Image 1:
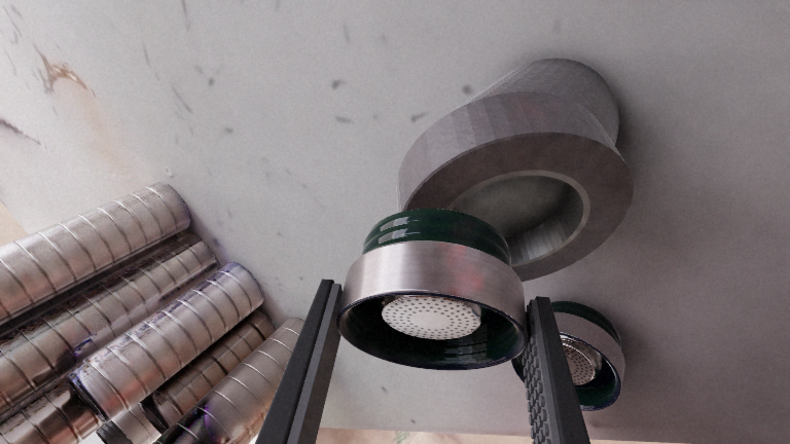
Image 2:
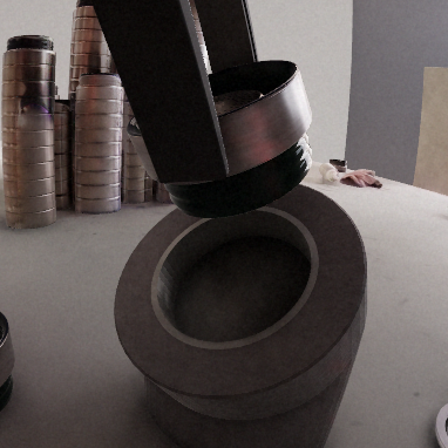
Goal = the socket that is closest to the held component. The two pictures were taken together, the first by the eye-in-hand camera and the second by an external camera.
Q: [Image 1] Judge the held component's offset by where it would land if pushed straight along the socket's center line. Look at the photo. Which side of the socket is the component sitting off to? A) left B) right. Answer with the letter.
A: A

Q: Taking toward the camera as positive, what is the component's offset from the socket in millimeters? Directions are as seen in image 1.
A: 12 mm

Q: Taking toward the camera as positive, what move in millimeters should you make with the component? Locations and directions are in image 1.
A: -12 mm

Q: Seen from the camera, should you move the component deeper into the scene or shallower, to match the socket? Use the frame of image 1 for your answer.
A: Deeper

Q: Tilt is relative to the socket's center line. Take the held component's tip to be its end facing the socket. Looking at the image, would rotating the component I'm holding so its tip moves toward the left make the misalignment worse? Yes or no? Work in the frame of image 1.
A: No
